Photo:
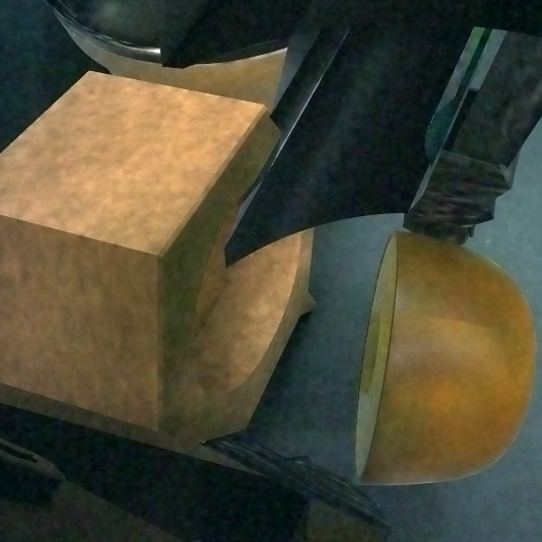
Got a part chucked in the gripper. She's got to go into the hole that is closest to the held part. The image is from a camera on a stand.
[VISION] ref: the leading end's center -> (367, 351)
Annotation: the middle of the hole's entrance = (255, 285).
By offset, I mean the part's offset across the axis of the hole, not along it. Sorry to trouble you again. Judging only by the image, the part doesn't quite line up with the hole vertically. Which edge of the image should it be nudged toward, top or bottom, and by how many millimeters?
Top, 6.8 mm

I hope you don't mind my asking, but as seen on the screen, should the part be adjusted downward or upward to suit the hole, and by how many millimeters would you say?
Upward, 6.8 mm

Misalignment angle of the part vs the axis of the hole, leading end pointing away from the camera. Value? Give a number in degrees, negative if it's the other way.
-16

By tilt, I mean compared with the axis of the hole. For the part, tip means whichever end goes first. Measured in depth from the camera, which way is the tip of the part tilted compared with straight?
Toward the camera

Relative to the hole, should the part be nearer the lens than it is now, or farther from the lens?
Farther

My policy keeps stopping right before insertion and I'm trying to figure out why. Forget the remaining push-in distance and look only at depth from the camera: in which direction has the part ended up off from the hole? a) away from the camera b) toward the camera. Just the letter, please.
b

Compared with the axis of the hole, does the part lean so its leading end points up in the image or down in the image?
down

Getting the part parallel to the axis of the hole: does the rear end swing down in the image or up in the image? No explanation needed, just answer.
down

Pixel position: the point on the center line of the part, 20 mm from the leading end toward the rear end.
(473, 366)

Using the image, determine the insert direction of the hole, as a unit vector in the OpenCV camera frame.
[-0.95, -0.23, 0.19]

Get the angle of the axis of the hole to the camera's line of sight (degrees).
67

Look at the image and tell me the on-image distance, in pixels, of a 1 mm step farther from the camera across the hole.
1.8

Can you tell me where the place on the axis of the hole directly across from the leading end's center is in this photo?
(391, 321)

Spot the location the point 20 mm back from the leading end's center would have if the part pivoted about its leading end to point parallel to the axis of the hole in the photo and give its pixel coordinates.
(474, 380)

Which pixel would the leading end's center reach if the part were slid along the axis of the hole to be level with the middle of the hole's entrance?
(210, 308)
